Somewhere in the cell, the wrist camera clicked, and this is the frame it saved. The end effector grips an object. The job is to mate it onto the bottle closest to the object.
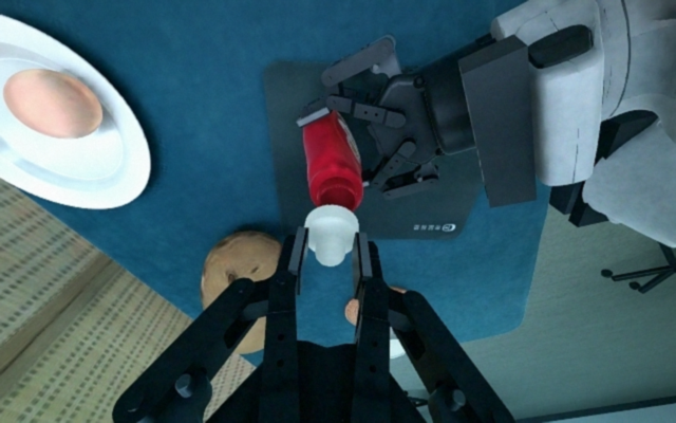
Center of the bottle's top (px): (337, 202)
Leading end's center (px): (331, 225)
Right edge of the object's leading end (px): (358, 225)
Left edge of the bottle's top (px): (317, 203)
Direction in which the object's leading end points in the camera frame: [0.02, -0.63, 0.78]
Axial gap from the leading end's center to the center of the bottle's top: 12 mm
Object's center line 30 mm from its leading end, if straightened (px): (333, 256)
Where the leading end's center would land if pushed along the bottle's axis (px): (331, 216)
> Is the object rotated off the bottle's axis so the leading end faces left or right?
Right
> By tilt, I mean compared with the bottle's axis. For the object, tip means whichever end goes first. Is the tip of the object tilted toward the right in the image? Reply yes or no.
yes
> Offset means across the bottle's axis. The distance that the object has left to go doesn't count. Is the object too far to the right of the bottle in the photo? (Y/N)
N
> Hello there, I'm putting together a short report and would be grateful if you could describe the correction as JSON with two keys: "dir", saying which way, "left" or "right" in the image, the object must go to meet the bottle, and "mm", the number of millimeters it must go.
{"dir": "right", "mm": 5}
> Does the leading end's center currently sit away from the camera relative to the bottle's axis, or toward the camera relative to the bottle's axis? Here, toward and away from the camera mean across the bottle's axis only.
Away
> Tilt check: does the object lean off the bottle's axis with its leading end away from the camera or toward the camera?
Toward
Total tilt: 5°
